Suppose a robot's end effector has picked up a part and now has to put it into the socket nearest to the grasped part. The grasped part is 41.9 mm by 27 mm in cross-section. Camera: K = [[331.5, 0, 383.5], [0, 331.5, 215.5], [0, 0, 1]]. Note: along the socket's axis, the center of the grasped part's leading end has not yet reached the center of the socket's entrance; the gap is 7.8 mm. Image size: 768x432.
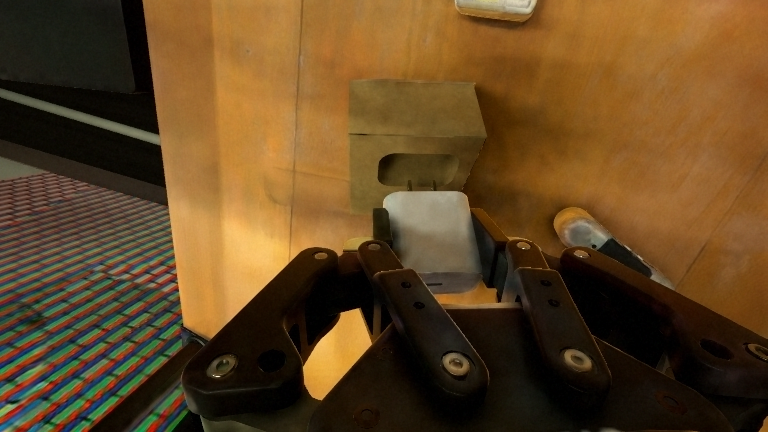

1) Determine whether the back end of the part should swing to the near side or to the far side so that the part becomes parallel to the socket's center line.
Far side
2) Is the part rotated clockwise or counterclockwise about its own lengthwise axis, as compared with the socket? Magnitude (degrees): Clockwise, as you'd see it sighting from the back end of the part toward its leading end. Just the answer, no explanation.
Counterclockwise, 2°
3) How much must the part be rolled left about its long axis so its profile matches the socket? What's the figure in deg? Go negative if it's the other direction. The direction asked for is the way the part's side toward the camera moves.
-2
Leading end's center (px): [420, 181]
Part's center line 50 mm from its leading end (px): [431, 268]
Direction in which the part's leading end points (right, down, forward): [-0.04, -0.84, 0.54]
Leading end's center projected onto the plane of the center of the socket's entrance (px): [419, 170]
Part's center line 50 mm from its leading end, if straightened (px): [431, 269]
